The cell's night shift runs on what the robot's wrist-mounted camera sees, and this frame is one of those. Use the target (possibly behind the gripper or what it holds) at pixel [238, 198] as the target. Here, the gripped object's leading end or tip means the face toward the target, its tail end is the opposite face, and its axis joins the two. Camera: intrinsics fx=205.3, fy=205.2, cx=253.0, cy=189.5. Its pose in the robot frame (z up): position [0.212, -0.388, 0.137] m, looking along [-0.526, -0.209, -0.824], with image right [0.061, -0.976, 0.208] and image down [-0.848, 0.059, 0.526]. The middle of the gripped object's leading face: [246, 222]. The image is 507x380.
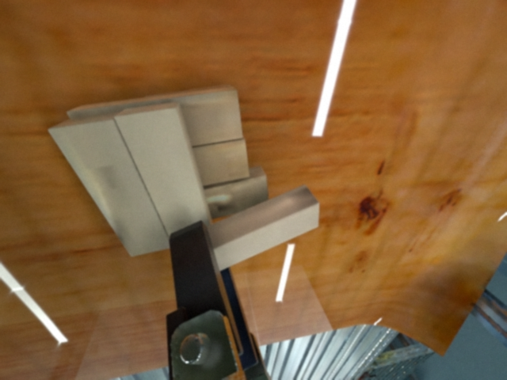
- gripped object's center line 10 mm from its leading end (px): [252, 237]
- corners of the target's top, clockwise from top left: [202, 189], [266, 174], [270, 206], [212, 220]
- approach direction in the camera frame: [-0.21, -0.53, 0.82]
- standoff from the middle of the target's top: 19.3 mm
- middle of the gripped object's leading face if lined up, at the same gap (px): [243, 217]
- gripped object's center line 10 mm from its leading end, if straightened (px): [249, 235]
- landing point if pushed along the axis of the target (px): [241, 203]
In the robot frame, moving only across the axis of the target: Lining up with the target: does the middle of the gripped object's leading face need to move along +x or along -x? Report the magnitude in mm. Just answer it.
3.8 mm +x
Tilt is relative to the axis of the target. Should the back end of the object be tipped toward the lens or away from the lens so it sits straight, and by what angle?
Toward the lens, 13°
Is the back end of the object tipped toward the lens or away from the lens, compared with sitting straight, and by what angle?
Away from the lens, 13°
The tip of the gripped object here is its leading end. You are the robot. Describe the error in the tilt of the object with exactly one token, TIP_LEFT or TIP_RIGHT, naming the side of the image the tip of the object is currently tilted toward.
TIP_LEFT
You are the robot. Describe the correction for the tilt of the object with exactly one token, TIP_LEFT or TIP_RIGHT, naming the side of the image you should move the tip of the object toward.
TIP_RIGHT
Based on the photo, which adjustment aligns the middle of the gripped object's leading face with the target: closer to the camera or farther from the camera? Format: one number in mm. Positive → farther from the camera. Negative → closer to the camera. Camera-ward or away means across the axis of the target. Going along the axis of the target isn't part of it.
-4.1
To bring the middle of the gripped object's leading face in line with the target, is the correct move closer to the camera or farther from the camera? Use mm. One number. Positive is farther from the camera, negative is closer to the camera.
-4.1
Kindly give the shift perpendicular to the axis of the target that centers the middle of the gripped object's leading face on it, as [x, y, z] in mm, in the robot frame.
[3.8, 1.7, 0.0]
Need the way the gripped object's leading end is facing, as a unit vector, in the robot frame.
[0.20, 0.15, -0.97]
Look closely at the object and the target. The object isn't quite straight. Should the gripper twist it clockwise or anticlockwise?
clockwise
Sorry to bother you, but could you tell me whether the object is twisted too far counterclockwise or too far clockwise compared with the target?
Counterclockwise
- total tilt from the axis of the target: 14°
